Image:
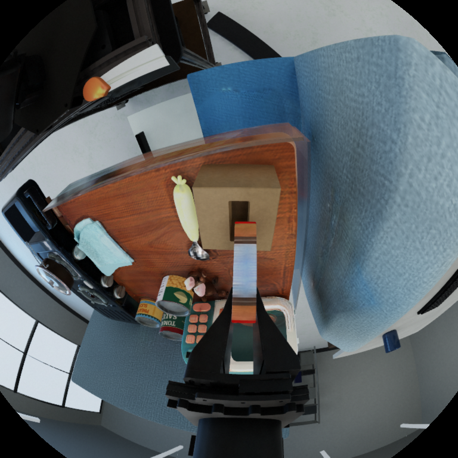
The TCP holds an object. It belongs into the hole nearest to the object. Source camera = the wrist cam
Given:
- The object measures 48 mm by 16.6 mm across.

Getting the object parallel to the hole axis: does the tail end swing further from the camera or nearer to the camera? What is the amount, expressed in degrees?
nearer, 25°
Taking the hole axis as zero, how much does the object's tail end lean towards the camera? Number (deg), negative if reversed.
-25
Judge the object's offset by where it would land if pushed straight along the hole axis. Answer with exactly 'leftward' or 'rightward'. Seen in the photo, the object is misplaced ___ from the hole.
rightward
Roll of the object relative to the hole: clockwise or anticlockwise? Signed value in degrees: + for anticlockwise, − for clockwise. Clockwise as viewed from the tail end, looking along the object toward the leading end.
1
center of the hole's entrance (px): (239, 223)
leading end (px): (245, 232)
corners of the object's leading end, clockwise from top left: (234, 221), (256, 221), (253, 241), (236, 241)
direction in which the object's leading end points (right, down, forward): [0.04, -0.92, 0.38]
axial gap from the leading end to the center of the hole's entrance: 13 mm
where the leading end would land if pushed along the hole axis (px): (245, 223)
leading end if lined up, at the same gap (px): (238, 232)
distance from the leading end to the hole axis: 6 mm
